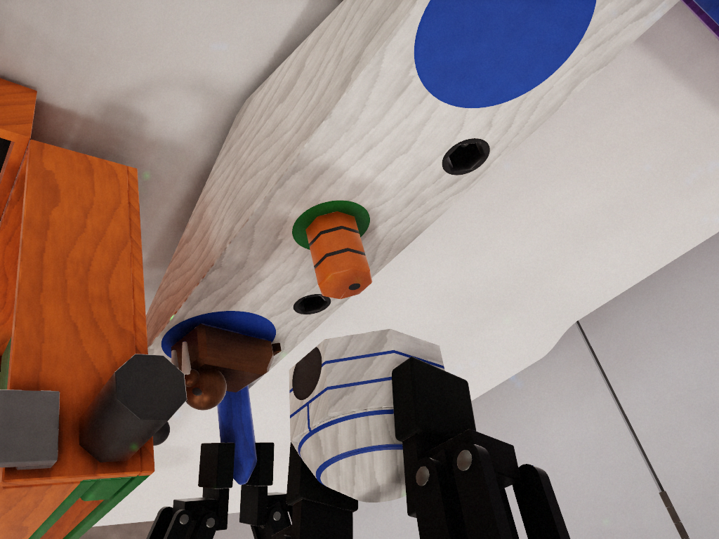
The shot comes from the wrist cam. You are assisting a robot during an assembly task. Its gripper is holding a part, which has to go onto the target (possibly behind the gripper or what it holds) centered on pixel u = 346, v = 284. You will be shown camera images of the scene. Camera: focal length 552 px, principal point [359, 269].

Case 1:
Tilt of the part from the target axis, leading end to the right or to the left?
right

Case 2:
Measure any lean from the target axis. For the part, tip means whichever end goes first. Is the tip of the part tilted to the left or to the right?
The tip is tilted to the right.

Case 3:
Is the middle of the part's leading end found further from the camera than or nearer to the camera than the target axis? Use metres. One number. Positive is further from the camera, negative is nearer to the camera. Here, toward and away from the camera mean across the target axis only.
0.0022

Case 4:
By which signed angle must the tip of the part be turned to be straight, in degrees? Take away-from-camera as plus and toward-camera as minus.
-7°

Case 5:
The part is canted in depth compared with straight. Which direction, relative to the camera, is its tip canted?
Away from the camera

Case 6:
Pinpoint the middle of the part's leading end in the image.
[367, 371]

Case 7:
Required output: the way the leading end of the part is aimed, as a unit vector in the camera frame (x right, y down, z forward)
[-0.10, -0.77, 0.63]

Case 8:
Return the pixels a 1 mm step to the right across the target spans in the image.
3.5

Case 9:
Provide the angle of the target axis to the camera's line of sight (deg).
59°

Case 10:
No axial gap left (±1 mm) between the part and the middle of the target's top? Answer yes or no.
no

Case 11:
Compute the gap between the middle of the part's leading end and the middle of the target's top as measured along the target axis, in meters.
0.0259 m

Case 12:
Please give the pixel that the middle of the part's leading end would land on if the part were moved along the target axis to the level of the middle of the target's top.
[346, 289]

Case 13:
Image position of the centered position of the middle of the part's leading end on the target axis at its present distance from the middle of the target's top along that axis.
[367, 368]

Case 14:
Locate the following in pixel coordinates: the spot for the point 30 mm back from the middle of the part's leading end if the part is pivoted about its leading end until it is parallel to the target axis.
[397, 490]
